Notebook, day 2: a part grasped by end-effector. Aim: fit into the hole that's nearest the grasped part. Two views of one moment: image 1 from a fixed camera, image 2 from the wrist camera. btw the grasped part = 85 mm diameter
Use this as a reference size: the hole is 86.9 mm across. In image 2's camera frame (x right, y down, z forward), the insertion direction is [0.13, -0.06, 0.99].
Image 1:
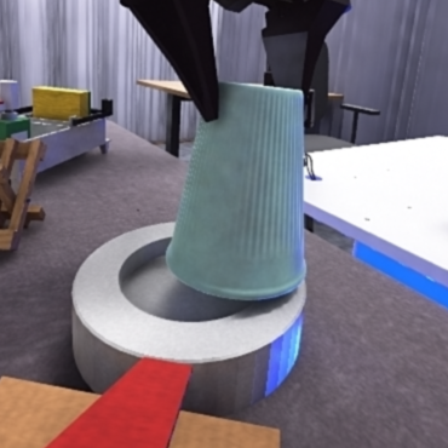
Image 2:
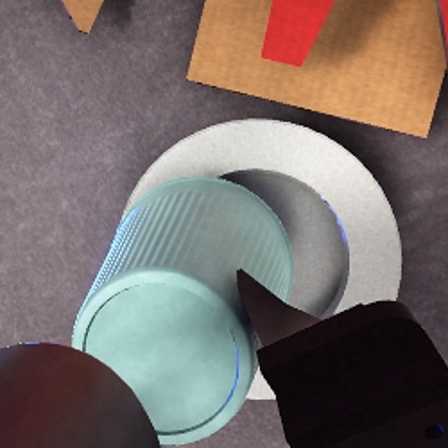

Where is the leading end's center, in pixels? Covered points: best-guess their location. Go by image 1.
(236, 259)
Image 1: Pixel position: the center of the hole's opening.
(194, 270)
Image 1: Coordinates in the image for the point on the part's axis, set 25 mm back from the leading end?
(240, 220)
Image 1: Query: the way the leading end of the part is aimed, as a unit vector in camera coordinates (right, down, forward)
[-0.11, 0.99, 0.12]
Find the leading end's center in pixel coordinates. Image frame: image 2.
(200, 266)
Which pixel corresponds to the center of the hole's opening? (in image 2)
(254, 261)
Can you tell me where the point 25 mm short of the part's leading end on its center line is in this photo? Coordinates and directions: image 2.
(193, 281)
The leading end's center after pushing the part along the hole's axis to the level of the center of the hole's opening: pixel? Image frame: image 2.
(201, 264)
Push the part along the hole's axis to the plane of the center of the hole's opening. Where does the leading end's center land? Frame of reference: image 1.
(235, 268)
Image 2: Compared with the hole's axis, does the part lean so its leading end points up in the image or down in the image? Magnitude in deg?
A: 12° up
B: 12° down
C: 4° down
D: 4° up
D
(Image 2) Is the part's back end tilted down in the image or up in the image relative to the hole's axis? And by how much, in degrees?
down, 4°
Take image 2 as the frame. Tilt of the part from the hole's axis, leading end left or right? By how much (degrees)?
right, 2°
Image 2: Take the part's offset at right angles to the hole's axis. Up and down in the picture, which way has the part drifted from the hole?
Down
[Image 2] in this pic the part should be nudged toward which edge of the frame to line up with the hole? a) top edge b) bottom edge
a
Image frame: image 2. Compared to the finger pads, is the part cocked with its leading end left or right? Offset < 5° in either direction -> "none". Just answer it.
none
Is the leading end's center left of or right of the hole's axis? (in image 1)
right
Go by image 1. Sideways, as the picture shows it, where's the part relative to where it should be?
Too far right
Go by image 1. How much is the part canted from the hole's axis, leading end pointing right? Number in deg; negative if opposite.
-2
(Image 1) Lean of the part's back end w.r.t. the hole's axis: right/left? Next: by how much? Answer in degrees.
right, 2°
